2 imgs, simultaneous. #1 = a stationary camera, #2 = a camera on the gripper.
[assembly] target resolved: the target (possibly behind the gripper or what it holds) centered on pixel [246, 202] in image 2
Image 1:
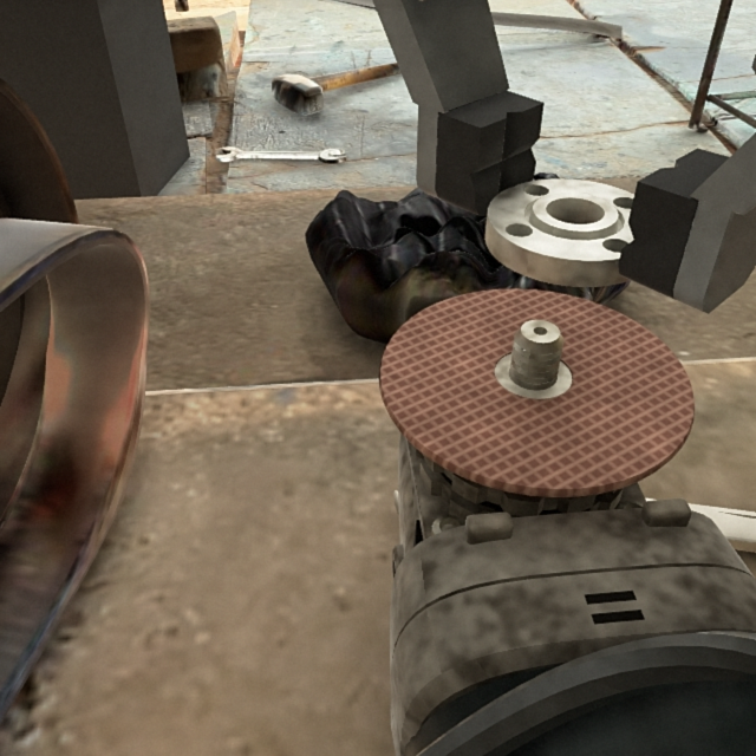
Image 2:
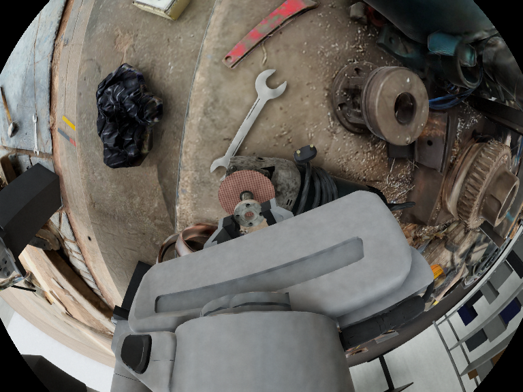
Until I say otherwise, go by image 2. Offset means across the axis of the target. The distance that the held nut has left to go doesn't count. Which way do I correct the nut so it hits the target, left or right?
left

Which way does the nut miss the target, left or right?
right

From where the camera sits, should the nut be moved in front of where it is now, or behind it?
behind

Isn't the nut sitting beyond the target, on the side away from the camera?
No

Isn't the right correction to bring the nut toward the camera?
No
